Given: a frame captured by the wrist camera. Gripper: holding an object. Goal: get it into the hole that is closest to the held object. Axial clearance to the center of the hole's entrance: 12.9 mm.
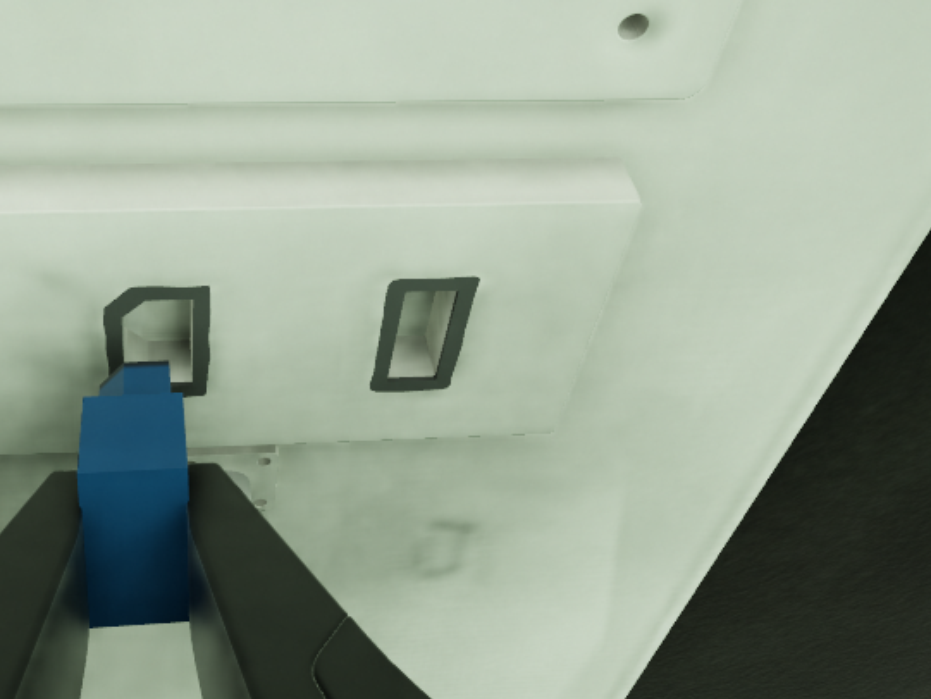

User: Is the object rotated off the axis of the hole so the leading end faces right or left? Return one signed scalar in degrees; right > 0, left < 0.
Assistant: 0
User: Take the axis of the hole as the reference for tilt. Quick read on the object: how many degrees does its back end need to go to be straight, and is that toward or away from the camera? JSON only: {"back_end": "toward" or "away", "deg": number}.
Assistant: {"back_end": "away", "deg": 20}
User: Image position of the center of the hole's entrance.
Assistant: [158, 345]
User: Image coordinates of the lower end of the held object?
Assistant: [136, 420]
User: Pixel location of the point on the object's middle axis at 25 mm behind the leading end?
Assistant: [136, 548]
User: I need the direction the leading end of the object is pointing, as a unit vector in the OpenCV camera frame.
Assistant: [-0.11, -0.43, 0.90]
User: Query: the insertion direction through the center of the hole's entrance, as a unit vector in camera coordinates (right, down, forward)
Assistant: [-0.09, -0.71, 0.70]
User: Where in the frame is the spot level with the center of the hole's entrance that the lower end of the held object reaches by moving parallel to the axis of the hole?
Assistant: [136, 344]
